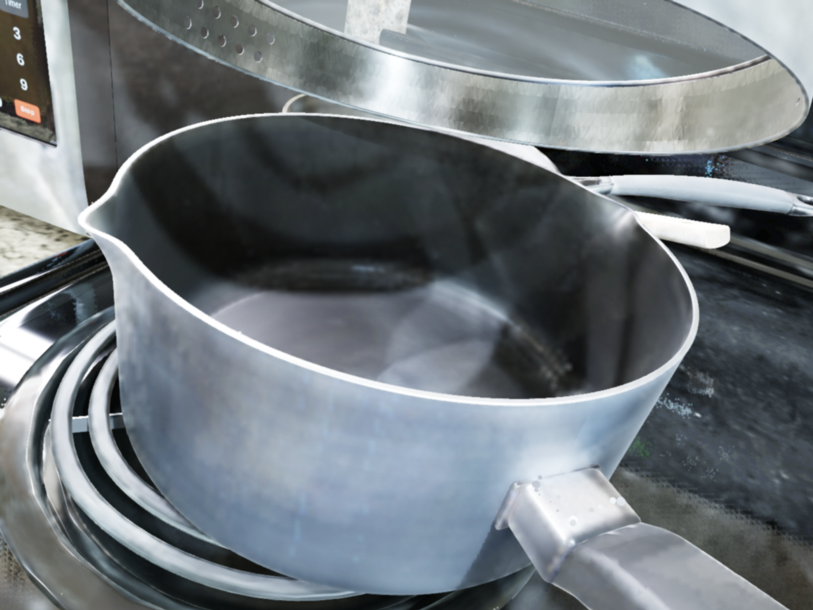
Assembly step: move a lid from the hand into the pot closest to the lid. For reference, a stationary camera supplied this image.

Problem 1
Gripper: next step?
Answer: Tilt the lid's back end 24.3 degrees toward the camera, pivoting on its bottom. Shift the lid 8.9 mm away from the camera. Then guide it straight in.
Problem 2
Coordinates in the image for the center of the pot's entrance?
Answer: (418, 214)
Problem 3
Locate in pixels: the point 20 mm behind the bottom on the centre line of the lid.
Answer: (461, 19)
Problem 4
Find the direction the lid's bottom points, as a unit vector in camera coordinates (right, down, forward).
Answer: [-0.20, 0.97, 0.14]
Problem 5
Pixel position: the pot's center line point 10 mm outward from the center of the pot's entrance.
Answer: (423, 188)
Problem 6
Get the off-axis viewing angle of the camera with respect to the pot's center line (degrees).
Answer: 66.7 degrees
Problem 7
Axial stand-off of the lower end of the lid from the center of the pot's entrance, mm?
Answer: 48.0 mm
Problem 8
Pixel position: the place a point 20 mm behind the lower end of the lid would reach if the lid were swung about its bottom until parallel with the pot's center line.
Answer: (463, 17)
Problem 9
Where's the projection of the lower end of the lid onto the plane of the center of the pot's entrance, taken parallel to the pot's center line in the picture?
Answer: (416, 224)
